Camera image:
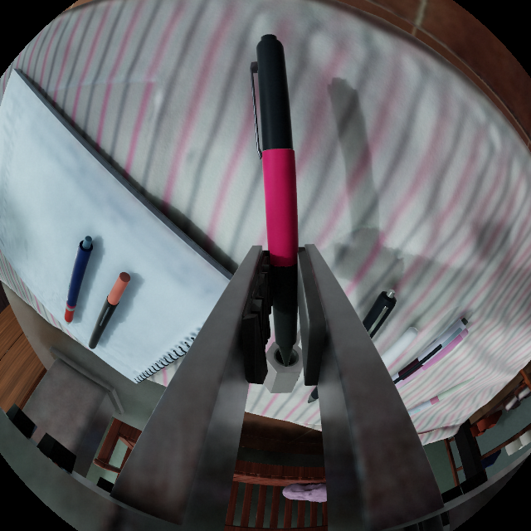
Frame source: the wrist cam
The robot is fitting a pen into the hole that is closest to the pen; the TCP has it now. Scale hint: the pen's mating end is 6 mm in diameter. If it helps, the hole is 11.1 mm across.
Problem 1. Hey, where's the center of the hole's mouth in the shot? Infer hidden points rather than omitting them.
(286, 356)
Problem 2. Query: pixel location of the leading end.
(286, 365)
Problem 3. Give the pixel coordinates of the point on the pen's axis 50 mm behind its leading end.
(283, 268)
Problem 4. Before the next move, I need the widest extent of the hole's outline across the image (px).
22 px
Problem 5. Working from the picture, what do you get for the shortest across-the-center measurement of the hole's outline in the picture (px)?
17 px
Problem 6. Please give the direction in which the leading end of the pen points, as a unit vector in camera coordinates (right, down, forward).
[0.06, 0.93, 0.36]
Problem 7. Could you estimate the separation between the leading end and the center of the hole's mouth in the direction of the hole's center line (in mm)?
2.1 mm
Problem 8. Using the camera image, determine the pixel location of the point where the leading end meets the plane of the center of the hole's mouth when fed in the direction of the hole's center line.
(285, 367)
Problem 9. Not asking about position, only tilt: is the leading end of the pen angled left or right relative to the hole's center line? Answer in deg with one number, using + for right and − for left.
12
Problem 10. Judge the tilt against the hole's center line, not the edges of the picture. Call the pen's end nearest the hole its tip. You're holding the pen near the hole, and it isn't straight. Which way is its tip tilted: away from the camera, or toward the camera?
toward
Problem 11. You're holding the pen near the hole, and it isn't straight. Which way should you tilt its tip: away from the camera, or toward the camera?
away
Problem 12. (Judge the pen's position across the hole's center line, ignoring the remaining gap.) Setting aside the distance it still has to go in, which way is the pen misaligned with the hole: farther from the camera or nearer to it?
Nearer
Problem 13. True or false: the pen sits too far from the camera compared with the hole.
False
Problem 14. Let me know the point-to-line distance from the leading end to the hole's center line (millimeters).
7.2 mm
